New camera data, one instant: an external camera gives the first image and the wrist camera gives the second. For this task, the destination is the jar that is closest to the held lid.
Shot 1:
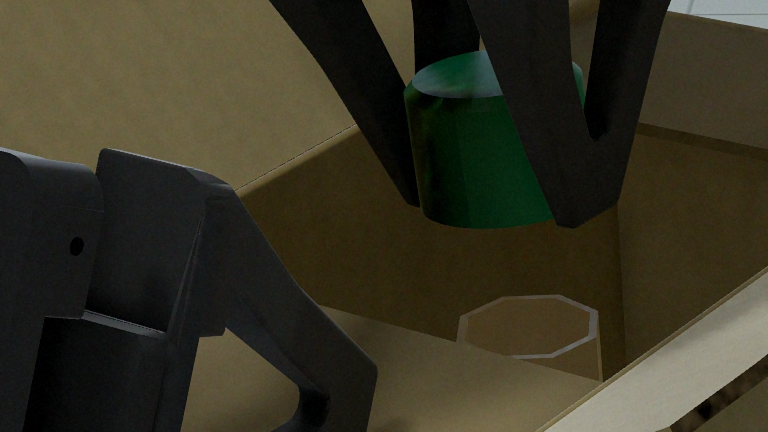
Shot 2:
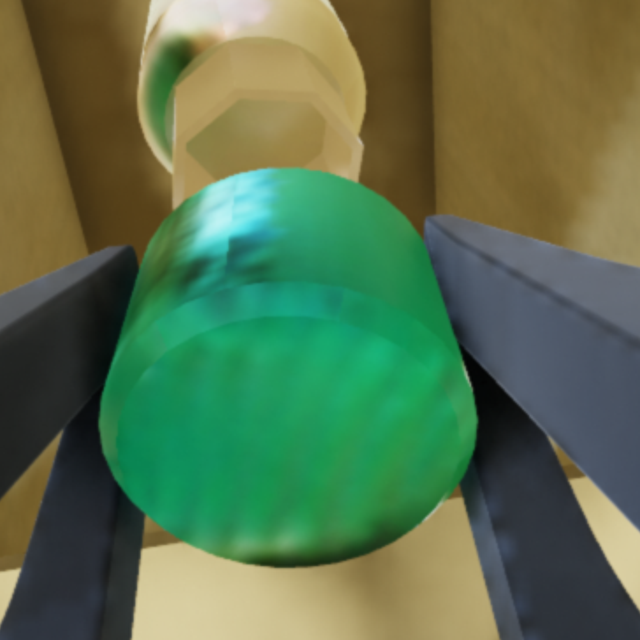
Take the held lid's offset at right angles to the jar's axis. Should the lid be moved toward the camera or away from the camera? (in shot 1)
away from the camera
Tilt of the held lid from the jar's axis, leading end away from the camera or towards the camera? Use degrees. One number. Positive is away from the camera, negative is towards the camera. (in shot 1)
-4.7
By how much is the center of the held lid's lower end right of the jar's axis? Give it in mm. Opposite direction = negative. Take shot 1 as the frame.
-1.6
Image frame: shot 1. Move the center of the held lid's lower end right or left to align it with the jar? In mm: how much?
Right, 1.6 mm
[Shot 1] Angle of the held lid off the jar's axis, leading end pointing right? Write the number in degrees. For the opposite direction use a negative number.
3.1
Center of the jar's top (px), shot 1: (527, 325)
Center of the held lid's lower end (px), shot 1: (508, 196)
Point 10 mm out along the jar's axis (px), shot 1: (523, 275)
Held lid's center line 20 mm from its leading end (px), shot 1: (494, 88)
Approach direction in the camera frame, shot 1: [0.08, 0.91, 0.41]
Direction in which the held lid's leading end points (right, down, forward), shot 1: [0.13, 0.94, 0.33]
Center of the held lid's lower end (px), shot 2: (286, 299)
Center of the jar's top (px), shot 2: (267, 178)
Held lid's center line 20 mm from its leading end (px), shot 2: (292, 429)
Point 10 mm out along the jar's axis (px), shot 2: (275, 213)
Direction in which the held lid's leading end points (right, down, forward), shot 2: [0.01, -0.45, 0.89]
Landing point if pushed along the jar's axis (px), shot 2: (263, 190)
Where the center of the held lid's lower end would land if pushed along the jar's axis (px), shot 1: (518, 328)
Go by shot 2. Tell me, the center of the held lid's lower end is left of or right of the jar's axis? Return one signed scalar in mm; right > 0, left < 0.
-0.8
